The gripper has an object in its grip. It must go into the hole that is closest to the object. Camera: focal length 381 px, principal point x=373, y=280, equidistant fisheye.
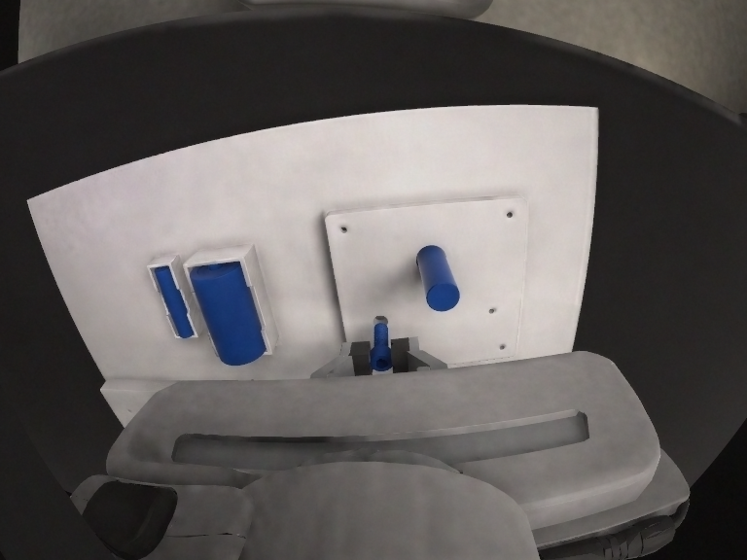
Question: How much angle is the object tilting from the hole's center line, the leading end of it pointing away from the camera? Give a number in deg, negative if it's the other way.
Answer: -7

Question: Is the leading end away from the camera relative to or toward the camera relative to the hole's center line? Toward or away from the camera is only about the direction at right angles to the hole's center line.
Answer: toward

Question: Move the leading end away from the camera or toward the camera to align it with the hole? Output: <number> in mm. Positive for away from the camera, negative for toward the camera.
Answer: 3.5

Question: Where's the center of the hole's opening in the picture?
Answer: x=380, y=322

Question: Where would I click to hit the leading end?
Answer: x=380, y=328

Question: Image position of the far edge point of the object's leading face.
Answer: x=381, y=333

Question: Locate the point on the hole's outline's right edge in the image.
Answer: x=387, y=321

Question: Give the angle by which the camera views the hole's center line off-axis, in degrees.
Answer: 34

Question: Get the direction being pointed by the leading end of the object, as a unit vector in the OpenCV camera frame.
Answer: [0.00, -0.57, 0.82]

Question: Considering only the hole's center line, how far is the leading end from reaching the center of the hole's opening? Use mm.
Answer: 11.4 mm

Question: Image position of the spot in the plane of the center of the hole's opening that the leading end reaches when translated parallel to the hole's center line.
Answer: x=380, y=317

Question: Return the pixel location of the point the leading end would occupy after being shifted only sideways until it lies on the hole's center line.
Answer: x=380, y=333

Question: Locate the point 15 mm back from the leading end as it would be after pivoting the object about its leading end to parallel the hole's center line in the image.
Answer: x=381, y=343
